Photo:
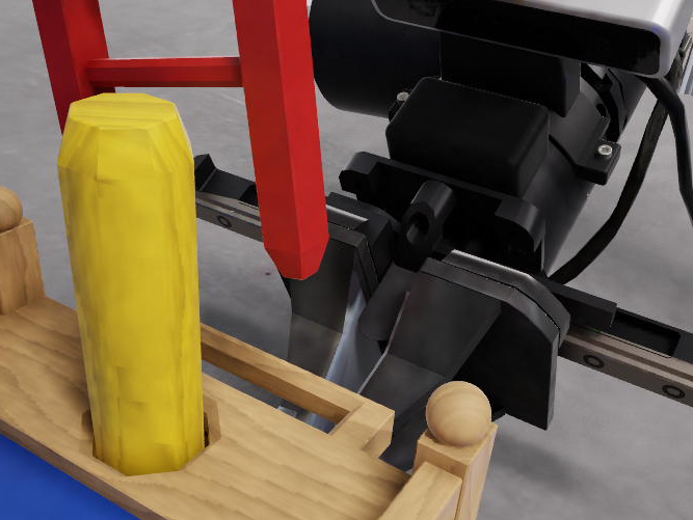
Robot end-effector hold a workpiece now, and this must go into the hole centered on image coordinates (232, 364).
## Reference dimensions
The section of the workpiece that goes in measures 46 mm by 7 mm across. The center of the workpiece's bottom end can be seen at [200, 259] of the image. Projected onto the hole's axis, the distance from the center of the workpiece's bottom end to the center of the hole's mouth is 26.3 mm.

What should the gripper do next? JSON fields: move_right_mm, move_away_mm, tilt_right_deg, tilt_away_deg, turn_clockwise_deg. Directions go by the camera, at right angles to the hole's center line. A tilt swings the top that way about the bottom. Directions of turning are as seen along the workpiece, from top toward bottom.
{"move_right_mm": 4.9, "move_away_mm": 6.6, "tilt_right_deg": 7, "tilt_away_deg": -11, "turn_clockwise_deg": 0}
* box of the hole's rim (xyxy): [126, 310, 352, 426]
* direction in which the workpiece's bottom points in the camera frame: [0.07, 0.92, 0.38]
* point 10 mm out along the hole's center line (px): [232, 319]
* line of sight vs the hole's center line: 52°
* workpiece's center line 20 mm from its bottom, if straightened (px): [196, 140]
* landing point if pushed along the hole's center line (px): [205, 388]
